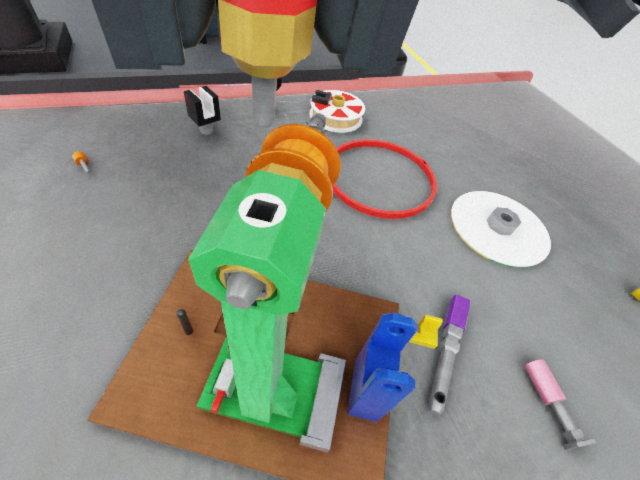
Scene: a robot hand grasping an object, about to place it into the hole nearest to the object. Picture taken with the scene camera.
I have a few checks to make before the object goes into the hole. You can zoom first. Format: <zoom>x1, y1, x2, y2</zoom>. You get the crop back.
<zoom>90, 0, 390, 300</zoom>
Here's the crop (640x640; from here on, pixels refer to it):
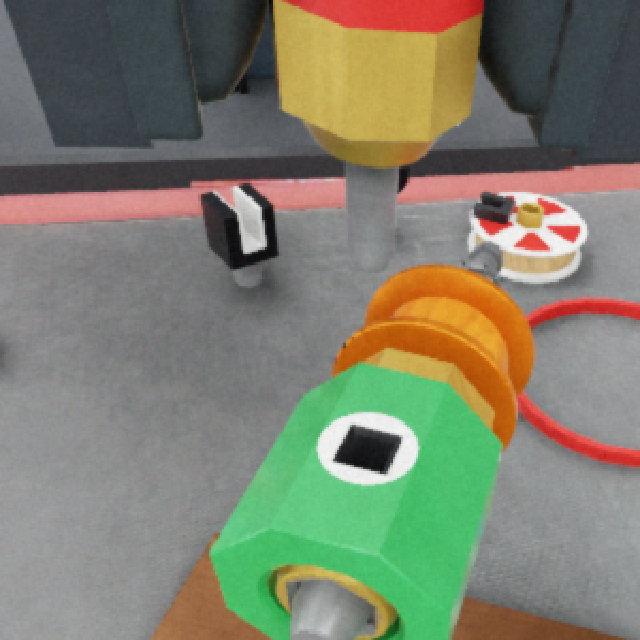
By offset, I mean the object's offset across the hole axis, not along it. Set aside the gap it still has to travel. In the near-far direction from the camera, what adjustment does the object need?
Move it nearer the camera.
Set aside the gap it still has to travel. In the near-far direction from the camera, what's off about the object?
It's too far from the camera.
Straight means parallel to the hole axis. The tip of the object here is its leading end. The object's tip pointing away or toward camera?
away
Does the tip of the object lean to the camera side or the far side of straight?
It leans to the far side, by 2°.
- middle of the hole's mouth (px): (368, 447)
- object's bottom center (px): (370, 265)
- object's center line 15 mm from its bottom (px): (372, 119)
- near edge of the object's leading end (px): (370, 278)
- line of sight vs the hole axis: 44 degrees
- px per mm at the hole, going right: 7.8
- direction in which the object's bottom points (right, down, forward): [-0.15, 0.60, 0.79]
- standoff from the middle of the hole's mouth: 25.0 mm
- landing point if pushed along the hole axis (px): (371, 432)
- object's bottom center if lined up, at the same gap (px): (365, 280)
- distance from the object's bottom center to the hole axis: 2.8 mm
